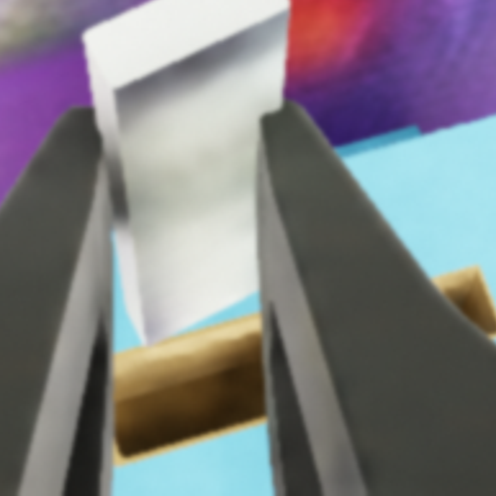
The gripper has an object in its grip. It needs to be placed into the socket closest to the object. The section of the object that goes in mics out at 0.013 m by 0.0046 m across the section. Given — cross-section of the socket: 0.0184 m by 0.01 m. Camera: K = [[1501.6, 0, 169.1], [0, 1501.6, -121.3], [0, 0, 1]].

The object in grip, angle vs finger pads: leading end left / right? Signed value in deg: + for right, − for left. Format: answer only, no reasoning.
0

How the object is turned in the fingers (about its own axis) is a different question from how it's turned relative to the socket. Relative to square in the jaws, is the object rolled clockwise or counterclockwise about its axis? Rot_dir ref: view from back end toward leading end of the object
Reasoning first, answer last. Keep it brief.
Across its leading end, its midline runs from [134, 327] to [256, 264]
Square in the fingers, that would run from [127, 297] to [264, 293]
So it's rolled about 26° counterclockwise
So: counterclockwise

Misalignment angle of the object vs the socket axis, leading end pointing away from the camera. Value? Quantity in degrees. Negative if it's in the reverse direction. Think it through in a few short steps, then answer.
Leading end at [196, 295]
50 mm back along its center line: [190, 53]
If it were straight, that would be at [178, 43]
The difference has a component of 10.5 px toward the camera
At about 13.2 px/mm, that's 10.5 / 13.2 = 0.8 mm
Its back end leans asin(0.8 / 50) = 1° that way, so its leading end points away from the camera
So: 1

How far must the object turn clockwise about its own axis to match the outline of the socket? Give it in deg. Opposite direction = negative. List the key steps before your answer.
Across its leading end, its midline runs from [134, 327] to [256, 264]
Matched to the socket, that would run from [129, 314] to [261, 277]
So it's rolled about 11° counterclockwise
So: 11

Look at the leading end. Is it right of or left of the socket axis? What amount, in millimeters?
0.9 mm right

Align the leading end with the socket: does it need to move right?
no

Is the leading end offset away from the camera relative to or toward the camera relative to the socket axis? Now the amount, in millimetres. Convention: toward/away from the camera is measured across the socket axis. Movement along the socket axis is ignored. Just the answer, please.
3.3 mm away

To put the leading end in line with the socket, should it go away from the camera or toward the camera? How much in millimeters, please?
3.3 mm toward

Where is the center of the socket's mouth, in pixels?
[194, 386]

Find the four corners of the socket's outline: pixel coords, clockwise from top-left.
[96, 364], [265, 315], [294, 408], [119, 460]

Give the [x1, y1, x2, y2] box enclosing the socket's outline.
[96, 315, 294, 460]

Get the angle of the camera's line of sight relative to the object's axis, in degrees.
18

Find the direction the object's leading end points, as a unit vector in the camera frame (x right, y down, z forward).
[0.02, 0.56, 0.83]

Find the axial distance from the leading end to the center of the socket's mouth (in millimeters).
17.7

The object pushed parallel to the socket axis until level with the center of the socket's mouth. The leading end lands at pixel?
[200, 353]
